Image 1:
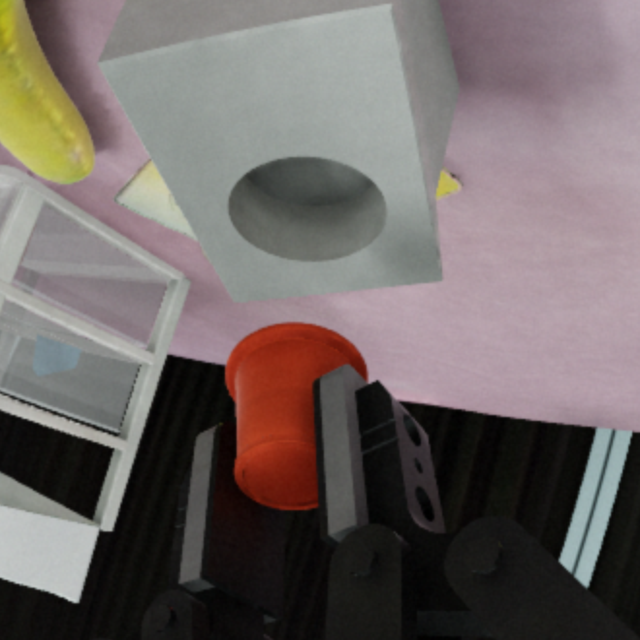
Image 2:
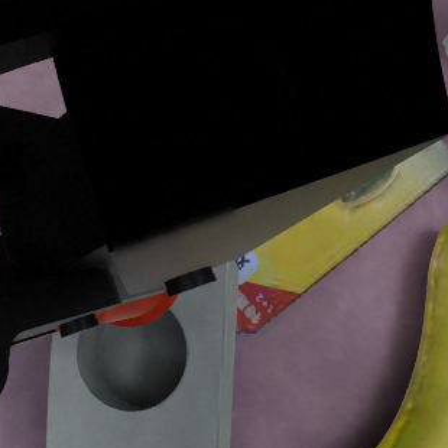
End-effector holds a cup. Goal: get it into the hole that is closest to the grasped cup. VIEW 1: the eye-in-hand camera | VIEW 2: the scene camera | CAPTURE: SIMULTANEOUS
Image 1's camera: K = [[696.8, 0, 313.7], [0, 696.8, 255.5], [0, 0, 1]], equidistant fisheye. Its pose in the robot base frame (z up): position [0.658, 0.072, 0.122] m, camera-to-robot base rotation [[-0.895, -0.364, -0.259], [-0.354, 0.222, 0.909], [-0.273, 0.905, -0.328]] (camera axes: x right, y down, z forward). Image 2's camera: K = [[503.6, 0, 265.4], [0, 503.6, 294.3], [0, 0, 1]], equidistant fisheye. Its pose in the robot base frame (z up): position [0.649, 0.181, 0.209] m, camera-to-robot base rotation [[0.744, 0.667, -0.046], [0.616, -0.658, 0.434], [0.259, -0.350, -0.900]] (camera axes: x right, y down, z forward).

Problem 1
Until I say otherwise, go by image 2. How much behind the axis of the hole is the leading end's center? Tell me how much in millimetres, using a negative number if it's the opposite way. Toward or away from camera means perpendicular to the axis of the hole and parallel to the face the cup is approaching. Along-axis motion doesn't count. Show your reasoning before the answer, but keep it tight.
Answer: Image 2: leading end at (125, 262), hole at (129, 352)
Image 1: leading end at (296, 375), hole at (307, 213)
Let g be the gap along the axis, d the offset away from image 2's camera, and s the offset downward in image 2
s ≈ -21.8 mm
In image 2 it looks 4.0 mm out along the axis: 0.32 g + 0.92 d + 0.22 s = 4.0
In image 1 it looks 35.3 mm out along the axis: 0.76 g - 0.65 s = 35.3
Solving: g = 27.8 mm, d = -0.1 mm
Answer: -0.1
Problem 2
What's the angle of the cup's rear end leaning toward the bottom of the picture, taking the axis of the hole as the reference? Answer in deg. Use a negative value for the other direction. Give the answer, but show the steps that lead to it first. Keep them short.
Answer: Leading end at (125, 262)
10 mm back along its center line: (107, 267)
If it were straight, that would be at (111, 252)
The difference has a component of 14.6 px toward the bottom of the picture
At about 4.49 px/mm, that's 14.6 / 4.49 = 3.3 mm
Its rear end leans asin(3.3 / 10) = 19° that way, so its leading end points toward the top of the picture
Answer: +19
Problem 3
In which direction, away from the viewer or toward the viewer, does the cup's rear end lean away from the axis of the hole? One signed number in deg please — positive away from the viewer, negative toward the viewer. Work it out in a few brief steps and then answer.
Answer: Leading end at (125, 262)
10 mm back along its center line: (107, 267)
If it were straight, that would be at (111, 252)
The difference has a component of 0.0 px away from the viewer
At about 4.06 px/mm, that's 0.0 / 4.06 = 0.0 mm
Its rear end leans asin(0.0 / 10) = 0° that way
Answer: 0
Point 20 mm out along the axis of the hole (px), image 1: (302, 289)
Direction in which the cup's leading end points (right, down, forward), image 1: [0.02, -0.56, 0.83]
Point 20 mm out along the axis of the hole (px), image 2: (105, 349)
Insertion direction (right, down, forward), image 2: [0.05, 0.15, 0.99]
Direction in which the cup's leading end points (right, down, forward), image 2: [0.16, -0.16, 0.97]
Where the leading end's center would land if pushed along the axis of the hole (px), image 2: (155, 282)
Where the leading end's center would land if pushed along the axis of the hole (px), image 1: (303, 272)
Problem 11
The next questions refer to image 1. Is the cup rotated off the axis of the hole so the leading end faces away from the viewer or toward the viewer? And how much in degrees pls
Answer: 19 degrees away
